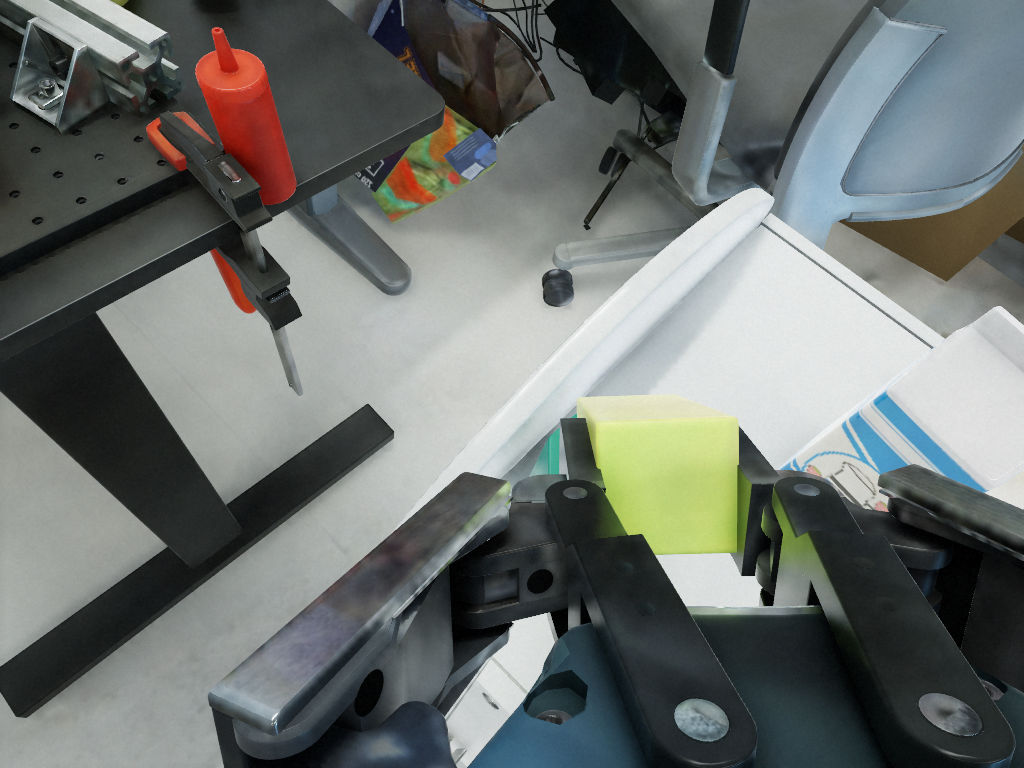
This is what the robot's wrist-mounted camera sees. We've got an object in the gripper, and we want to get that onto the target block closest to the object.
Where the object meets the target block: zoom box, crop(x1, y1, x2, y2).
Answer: crop(410, 140, 840, 570)
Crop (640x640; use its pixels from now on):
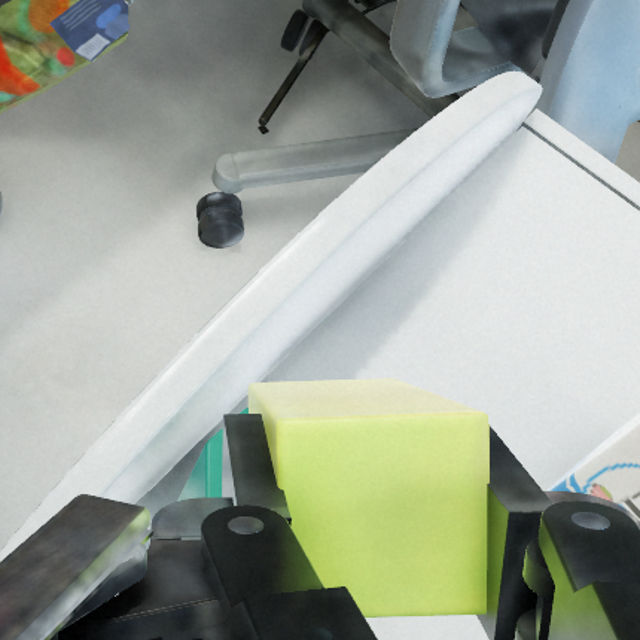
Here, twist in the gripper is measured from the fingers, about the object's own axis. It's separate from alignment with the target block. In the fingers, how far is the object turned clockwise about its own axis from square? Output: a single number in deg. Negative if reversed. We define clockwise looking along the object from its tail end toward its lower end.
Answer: -1
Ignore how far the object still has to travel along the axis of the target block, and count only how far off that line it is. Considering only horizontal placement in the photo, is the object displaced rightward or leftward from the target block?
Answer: It's displaced rightward.
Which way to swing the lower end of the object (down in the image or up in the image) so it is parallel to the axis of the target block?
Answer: down
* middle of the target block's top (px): (293, 481)
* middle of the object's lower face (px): (323, 452)
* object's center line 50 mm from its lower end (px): (371, 502)
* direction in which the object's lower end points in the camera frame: [0.03, -0.07, 1.00]
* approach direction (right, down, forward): [-0.15, 0.47, 0.87]
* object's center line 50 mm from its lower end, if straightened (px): (419, 325)
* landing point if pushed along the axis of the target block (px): (301, 481)
